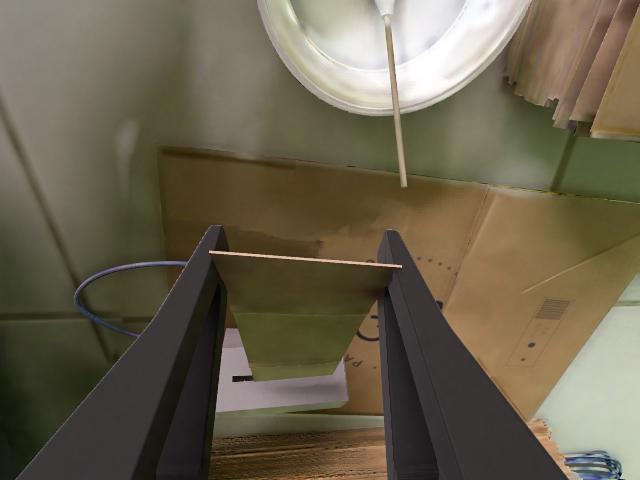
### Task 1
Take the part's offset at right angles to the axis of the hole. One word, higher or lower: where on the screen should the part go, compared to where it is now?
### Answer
higher

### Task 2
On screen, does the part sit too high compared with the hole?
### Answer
No

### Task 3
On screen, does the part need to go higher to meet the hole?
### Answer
Yes

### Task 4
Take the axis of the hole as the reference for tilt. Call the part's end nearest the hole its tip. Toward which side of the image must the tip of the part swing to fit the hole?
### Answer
Left

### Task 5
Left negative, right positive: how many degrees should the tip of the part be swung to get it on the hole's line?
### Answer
-4°

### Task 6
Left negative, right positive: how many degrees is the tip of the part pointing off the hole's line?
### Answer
4°

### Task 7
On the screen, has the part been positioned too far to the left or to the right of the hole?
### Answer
It has been positioned too far to the right.

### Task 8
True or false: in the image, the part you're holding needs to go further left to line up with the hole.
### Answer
True

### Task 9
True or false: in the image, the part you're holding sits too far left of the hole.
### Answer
False
